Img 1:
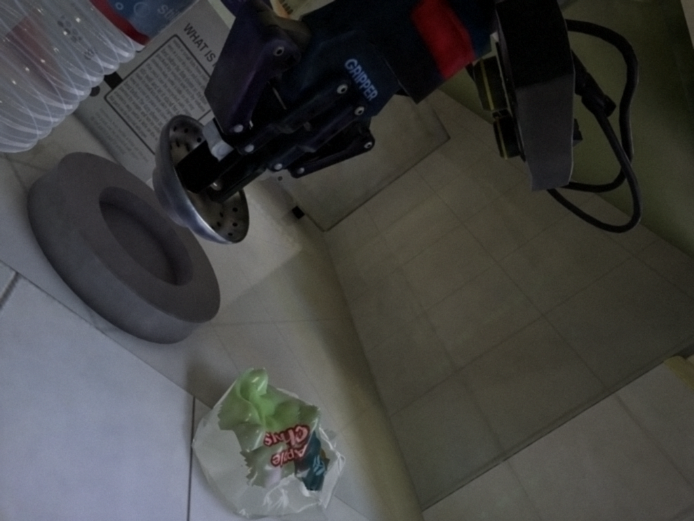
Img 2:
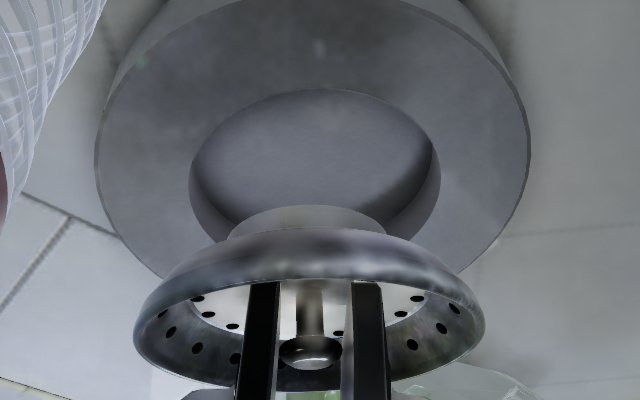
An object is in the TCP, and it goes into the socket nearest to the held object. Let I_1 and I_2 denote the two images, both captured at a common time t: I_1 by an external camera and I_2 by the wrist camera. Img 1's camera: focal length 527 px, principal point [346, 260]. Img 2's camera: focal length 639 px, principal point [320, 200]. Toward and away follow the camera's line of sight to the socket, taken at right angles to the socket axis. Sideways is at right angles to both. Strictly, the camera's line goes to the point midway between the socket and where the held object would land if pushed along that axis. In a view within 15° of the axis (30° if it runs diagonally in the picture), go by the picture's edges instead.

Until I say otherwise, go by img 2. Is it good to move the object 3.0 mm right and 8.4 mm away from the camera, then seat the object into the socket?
No. Swing the object's back end 15.5° toward the camera, pivoting on its leading end. Then make that move, and slide it straight in.
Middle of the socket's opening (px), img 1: [149, 235]
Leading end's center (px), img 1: [174, 196]
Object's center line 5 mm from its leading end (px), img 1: [181, 193]
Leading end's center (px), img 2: [307, 244]
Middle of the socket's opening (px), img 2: [315, 193]
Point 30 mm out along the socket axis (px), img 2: [320, 273]
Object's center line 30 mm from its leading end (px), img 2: [311, 362]
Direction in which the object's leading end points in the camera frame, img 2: [-0.04, -0.85, 0.52]
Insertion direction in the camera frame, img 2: [-0.05, -0.68, 0.73]
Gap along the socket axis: 27.5 mm
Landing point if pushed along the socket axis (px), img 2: [303, 172]
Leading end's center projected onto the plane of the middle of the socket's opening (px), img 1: [140, 223]
